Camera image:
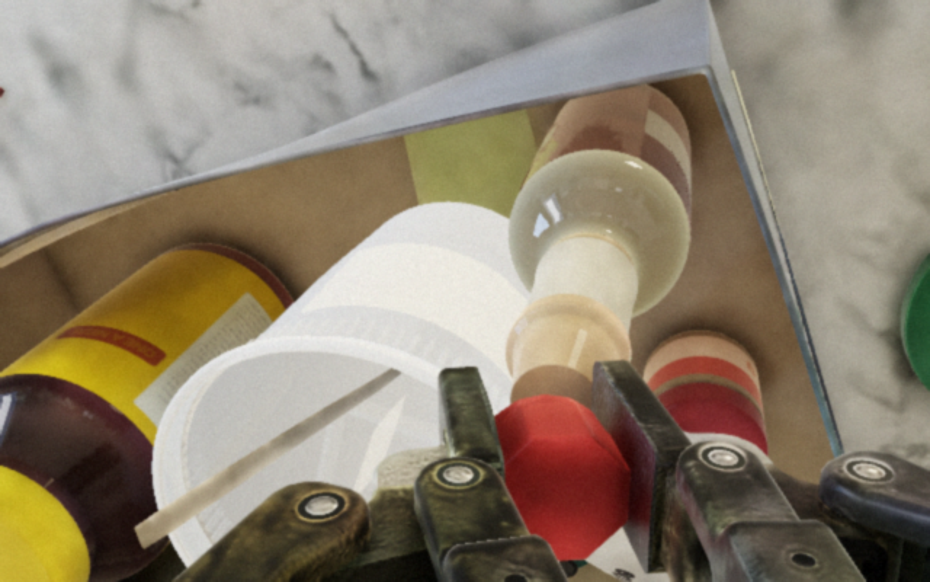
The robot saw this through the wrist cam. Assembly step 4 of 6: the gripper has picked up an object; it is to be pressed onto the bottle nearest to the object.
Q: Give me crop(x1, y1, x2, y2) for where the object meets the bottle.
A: crop(390, 310, 650, 570)
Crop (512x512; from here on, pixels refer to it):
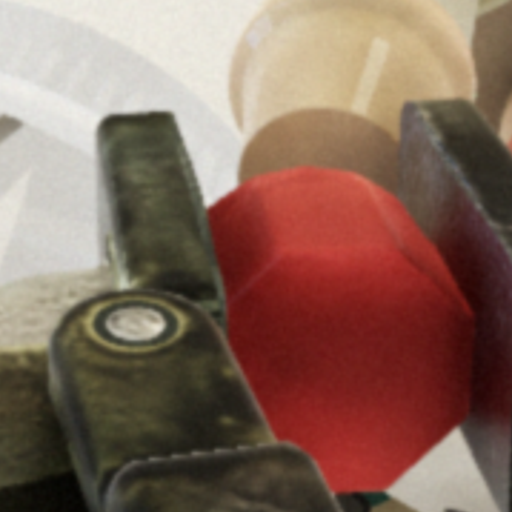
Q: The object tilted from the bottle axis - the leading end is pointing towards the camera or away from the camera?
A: away
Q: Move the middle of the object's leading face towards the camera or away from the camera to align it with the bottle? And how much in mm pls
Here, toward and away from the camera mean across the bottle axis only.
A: towards, 1 mm
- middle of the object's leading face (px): (301, 287)
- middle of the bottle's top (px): (326, 186)
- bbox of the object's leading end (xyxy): [169, 165, 431, 403]
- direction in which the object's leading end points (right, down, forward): [-0.11, -0.32, 0.94]
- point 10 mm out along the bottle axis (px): (311, 243)
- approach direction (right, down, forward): [0.22, -0.42, 0.88]
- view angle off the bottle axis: 33°
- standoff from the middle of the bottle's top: 16 mm
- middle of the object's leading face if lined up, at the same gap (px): (302, 282)
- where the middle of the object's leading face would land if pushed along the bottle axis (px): (325, 190)
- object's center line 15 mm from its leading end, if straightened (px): (275, 393)
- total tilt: 20°
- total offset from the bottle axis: 1 mm
